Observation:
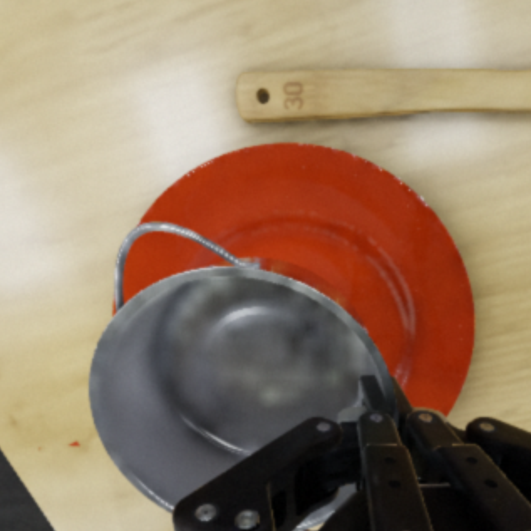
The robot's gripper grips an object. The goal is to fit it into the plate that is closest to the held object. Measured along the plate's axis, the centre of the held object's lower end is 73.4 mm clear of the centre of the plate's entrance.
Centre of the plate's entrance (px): (290, 351)
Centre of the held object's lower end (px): (263, 368)
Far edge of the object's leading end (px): (237, 446)
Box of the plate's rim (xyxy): [119, 150, 469, 488]
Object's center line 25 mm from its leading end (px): (255, 389)
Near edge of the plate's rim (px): (356, 163)
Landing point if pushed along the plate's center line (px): (280, 328)
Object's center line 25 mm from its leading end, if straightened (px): (254, 389)

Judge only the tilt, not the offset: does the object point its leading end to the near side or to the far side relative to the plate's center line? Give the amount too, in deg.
0.9° to the near side

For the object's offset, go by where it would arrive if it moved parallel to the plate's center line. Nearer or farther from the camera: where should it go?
farther

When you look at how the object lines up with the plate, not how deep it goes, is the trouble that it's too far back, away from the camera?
No
